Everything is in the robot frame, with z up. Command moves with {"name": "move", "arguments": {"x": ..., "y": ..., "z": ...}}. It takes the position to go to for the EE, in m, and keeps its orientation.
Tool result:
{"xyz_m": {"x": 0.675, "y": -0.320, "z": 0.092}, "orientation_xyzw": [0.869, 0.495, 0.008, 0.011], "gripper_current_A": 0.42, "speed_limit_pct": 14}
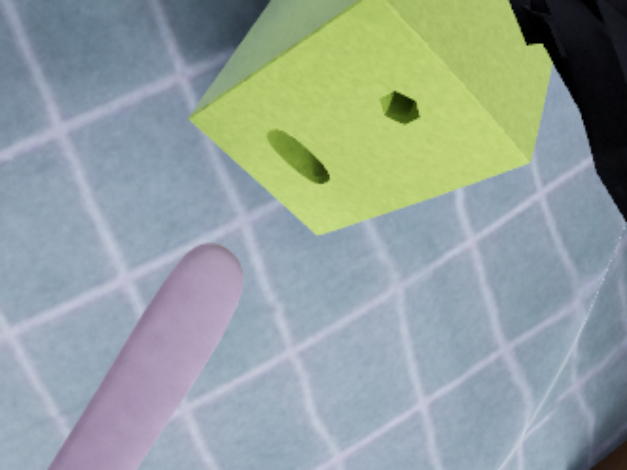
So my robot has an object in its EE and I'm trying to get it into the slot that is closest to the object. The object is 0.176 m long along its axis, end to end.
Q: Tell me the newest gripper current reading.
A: 0.42 A
